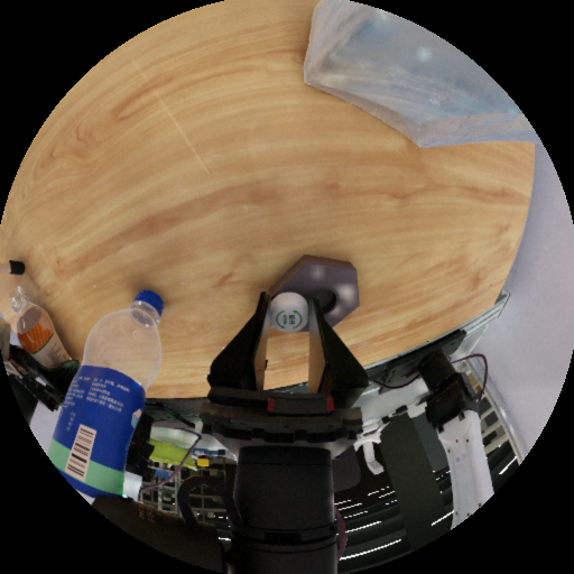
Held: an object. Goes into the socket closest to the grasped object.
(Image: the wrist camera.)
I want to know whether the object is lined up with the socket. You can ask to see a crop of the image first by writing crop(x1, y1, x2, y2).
crop(210, 240, 370, 400)
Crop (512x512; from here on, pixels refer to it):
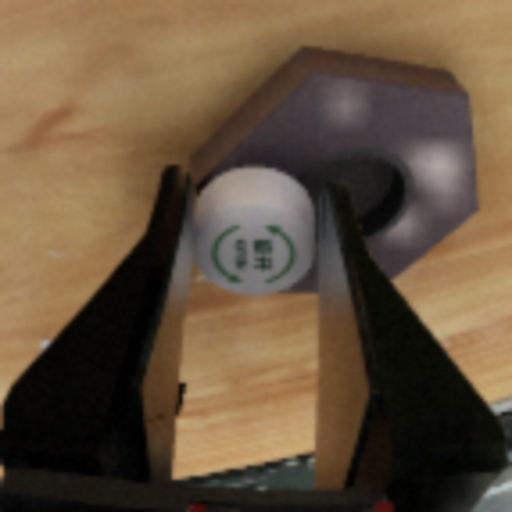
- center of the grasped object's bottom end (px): [254, 215]
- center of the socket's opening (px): [350, 202]
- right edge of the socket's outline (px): [404, 183]
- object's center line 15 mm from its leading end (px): [253, 254]
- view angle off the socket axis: 44 degrees
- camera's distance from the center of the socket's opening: 17.6 cm
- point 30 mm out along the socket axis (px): [383, 282]
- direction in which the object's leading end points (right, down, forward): [0.02, -0.54, 0.84]
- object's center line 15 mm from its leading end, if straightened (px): [263, 256]
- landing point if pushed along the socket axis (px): [251, 205]
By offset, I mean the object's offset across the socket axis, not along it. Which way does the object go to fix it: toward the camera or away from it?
Away from the camera, 10 mm.
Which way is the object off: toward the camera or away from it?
Toward the camera, 10 mm.
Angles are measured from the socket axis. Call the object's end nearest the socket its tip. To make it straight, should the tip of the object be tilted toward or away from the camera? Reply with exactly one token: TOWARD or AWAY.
TOWARD
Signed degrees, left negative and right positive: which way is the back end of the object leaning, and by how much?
-8°
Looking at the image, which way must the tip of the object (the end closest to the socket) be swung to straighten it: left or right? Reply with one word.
left
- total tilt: 10 degrees
